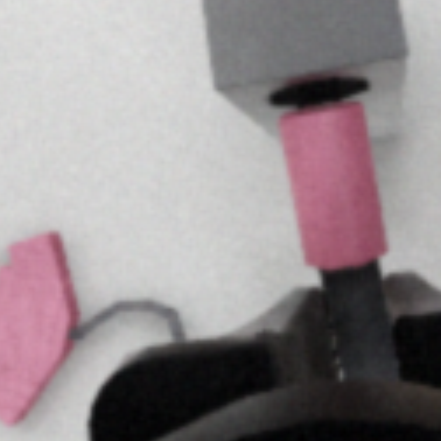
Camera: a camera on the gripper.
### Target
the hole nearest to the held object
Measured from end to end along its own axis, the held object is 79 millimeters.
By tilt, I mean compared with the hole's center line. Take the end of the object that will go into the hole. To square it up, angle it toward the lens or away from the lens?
Away from the lens
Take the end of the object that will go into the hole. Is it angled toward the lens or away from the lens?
Toward the lens
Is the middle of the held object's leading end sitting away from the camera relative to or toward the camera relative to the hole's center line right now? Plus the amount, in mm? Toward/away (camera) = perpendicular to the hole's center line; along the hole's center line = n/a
Can't tell exactly from this view: somewhere between 10.0 mm toward and 5.0 mm away. A closer look or another angle would help.
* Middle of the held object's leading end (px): (320, 107)
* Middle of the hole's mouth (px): (317, 93)
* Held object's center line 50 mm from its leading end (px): (359, 318)
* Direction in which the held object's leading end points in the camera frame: [-0.18, -0.98, -0.12]
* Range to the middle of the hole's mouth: 14.9 cm
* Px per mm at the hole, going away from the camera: 1.0
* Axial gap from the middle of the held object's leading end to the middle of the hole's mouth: 4.5 mm
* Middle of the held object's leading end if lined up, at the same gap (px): (320, 111)
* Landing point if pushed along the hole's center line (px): (317, 88)
